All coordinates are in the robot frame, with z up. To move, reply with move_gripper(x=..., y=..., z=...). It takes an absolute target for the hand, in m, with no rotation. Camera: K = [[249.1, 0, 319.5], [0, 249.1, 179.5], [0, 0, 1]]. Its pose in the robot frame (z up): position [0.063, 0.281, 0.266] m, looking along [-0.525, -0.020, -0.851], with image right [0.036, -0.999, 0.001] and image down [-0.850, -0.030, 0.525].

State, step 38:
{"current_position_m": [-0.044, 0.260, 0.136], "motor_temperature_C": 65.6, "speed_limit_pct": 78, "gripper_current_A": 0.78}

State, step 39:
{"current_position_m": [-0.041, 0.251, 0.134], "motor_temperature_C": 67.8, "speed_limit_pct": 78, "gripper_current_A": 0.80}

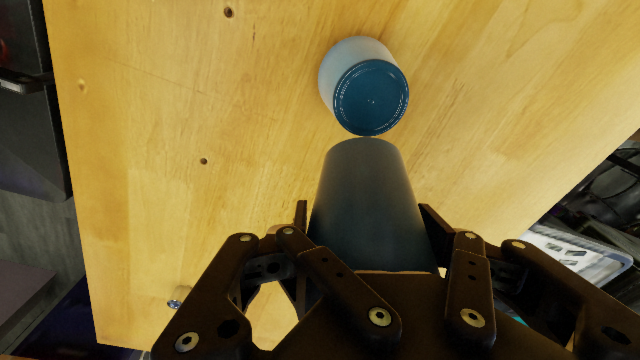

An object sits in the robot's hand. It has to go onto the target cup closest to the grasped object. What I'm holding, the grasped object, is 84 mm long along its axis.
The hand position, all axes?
[-0.041, 0.251, 0.134]
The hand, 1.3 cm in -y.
move_gripper(x=-0.041, y=0.238, z=0.134)
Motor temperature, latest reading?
67.8 C
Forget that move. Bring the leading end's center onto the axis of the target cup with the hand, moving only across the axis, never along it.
move_gripper(x=-0.005, y=0.246, z=0.134)
